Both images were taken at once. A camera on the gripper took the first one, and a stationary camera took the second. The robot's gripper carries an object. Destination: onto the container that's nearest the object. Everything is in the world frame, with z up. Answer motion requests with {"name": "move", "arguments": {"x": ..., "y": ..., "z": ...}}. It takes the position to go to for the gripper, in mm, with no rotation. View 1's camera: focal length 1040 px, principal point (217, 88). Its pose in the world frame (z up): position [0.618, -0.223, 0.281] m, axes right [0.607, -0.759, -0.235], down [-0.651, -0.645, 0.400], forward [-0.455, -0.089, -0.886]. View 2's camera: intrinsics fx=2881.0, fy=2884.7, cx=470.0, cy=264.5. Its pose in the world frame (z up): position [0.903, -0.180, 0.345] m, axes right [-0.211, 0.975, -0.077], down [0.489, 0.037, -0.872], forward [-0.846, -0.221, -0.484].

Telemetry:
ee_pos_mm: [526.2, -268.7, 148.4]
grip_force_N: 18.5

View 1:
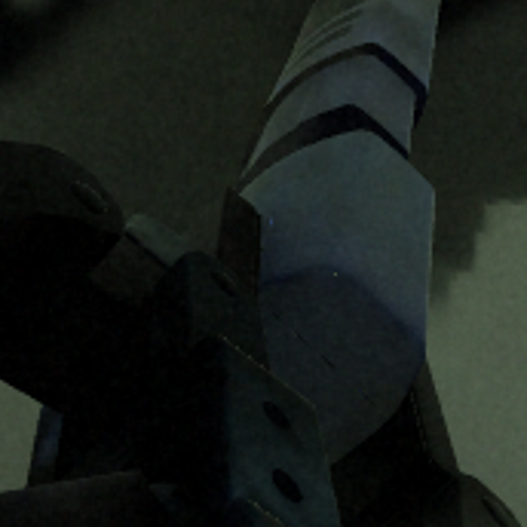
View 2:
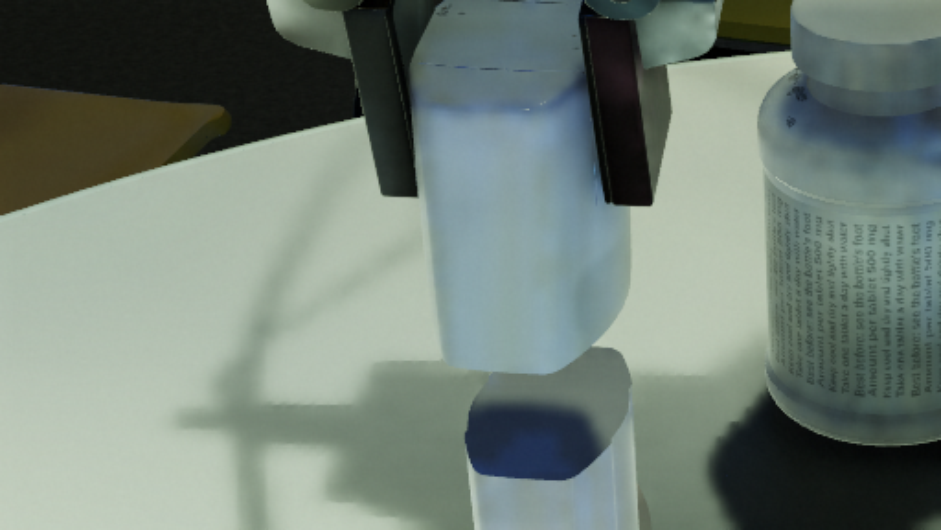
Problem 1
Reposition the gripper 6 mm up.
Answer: {"name": "move", "arguments": {"x": 526.2, "y": -268.7, "z": 154.4}}
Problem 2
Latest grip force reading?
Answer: 18.5 N
